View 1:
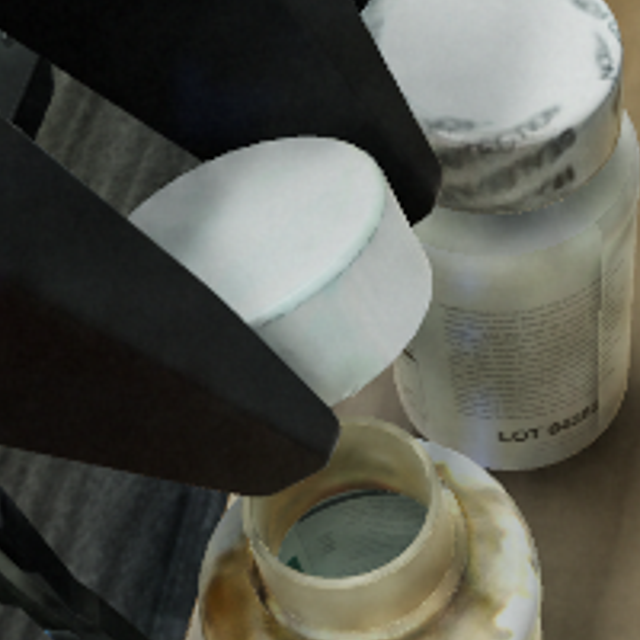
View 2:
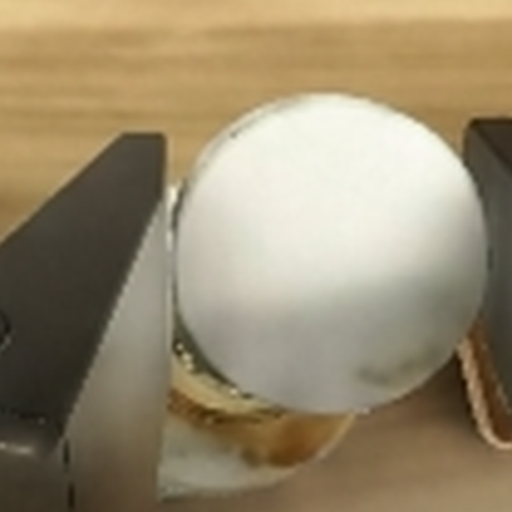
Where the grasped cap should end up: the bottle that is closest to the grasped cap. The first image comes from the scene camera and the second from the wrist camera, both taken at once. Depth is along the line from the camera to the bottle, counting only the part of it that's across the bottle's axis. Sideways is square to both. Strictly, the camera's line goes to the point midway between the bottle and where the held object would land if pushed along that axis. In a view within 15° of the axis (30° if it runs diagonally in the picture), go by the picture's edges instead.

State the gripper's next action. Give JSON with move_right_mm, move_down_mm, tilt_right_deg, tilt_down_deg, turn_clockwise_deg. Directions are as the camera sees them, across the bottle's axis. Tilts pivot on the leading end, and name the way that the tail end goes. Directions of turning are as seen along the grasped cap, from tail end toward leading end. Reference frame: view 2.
{"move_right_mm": 0.2, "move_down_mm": 0.3, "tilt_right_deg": 9, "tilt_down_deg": -19, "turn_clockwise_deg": 0}
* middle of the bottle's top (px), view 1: x=341, y=497
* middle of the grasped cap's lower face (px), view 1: x=289, y=327
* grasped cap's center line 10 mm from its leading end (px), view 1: x=235, y=237
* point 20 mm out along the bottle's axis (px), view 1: x=307, y=395
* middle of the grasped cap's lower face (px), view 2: x=320, y=246
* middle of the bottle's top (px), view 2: x=255, y=304
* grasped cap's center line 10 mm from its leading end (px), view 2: x=331, y=260
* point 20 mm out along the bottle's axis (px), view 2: x=296, y=271
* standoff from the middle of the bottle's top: 3.04 cm
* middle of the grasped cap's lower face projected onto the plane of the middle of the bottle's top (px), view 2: x=253, y=301
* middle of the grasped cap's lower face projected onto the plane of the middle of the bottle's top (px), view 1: x=344, y=496
